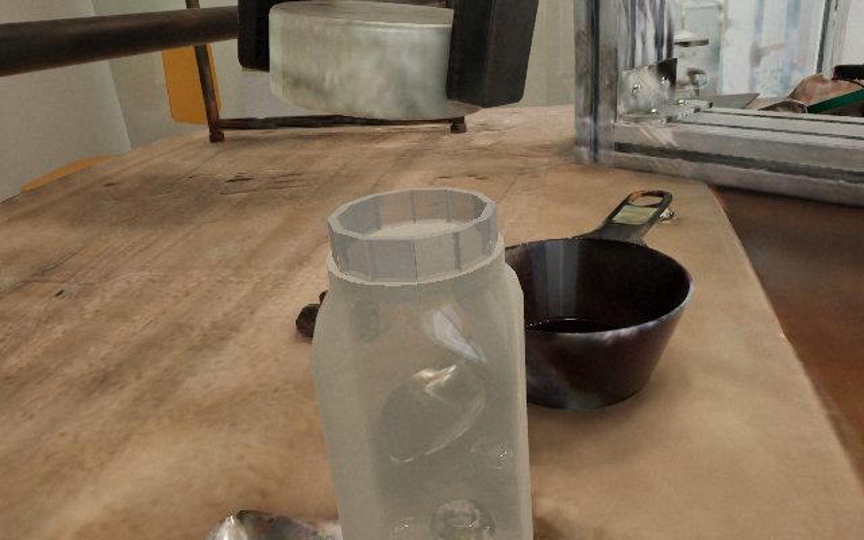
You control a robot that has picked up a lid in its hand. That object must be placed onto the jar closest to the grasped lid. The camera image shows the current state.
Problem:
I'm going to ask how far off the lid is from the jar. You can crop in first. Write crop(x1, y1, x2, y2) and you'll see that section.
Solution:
crop(230, 0, 590, 360)
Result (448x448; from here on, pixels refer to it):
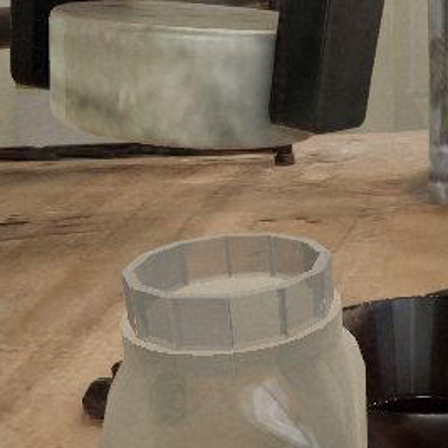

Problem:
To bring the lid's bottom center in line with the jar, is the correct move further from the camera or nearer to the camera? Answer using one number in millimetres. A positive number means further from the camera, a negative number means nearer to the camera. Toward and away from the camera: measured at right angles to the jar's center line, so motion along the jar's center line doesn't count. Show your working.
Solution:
Bottom at (186, 121), jar at (226, 261)
Gap along the axis ≈ 24.0 mm
Pushed straight on, it lands at (203, 268)
Its miss has a component of 4.5 px nearer to the camera
Scale that way ≈ 1.83 px/mm
Offset = 4.5 / 1.83 = 2.5 mm
Final answer: 2.5

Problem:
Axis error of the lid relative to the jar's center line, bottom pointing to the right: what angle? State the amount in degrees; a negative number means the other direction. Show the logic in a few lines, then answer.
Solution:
Bottom at (186, 121)
10 mm back along its center line: (189, 53)
If it were straight, that would be at (179, 53)
The difference has a component of 10.8 px to the right
At about 6.67 px/mm, that's 10.8 / 6.67 = 1.6 mm
Its back end leans asin(1.6 / 10) = 9° that way, so its bottom points to the left
Final answer: -9

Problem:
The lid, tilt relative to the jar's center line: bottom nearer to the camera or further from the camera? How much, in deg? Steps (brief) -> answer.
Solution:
If it were straight, the lid would be seen about 82° from end-on
It's seen about 79° from end-on
Its back end leans 82 - 79 = 3° nearer to the camera, so its bottom points further from the camera
Final answer: Further, 3°
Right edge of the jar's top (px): (330, 250)
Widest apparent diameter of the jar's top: 209 px
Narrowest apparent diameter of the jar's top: 64 px
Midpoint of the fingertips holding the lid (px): (185, 112)
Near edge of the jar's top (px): (231, 297)
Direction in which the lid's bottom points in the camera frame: [-0.08, 0.91, 0.42]
